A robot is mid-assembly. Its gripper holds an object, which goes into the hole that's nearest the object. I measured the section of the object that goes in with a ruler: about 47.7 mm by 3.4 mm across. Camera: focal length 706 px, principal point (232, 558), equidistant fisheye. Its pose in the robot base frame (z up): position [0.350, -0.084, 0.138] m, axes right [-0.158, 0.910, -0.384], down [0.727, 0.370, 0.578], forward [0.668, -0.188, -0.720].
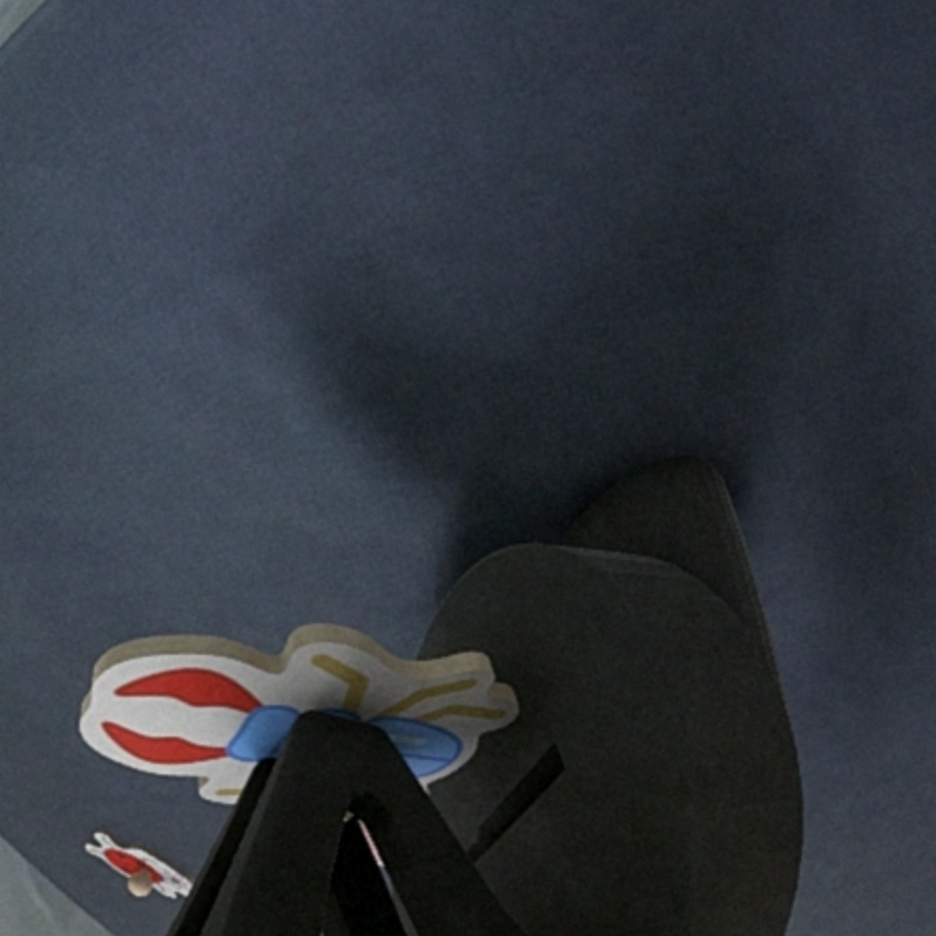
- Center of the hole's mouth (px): (491, 830)
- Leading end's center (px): (464, 754)
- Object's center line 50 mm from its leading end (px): (194, 713)
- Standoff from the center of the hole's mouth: 4.5 mm
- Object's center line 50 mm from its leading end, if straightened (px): (181, 749)
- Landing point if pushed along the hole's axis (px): (486, 754)
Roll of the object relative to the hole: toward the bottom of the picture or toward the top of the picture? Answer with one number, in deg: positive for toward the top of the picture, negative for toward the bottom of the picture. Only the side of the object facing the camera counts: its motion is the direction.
-1
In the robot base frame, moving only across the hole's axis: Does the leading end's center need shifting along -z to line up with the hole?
No
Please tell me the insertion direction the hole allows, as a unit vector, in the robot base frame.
[0.00, 0.90, -0.43]
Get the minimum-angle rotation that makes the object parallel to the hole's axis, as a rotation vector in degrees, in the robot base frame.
[-1, 5, 10]
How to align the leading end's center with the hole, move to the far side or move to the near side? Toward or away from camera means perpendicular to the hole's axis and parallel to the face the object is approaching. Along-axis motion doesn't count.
Near side
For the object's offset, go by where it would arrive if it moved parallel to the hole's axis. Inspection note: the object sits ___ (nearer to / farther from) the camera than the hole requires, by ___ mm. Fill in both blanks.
Farther from, 1.5 mm
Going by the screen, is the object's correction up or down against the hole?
The correction is down on the screen.
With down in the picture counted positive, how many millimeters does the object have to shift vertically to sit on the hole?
13.8 mm
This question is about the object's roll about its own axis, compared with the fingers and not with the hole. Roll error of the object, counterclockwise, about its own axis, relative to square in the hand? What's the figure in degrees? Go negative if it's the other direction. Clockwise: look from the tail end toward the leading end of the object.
0
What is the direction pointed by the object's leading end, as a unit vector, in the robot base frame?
[0.19, 0.89, -0.42]
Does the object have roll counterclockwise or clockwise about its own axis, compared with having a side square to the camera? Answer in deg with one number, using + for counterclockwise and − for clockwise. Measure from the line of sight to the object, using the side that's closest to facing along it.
35
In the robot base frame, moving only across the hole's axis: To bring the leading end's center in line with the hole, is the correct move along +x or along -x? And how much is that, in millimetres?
+x, 5.2 mm
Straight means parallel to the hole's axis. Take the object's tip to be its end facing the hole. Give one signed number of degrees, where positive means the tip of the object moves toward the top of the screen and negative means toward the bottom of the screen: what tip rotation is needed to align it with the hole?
6
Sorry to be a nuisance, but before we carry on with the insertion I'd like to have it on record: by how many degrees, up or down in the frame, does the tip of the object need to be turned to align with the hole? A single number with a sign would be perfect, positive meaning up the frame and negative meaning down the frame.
+6°
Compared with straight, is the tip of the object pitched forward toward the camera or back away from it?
The tip is pitched back away from the camera.
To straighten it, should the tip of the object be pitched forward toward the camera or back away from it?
The tip should be pitched forward toward the camera.
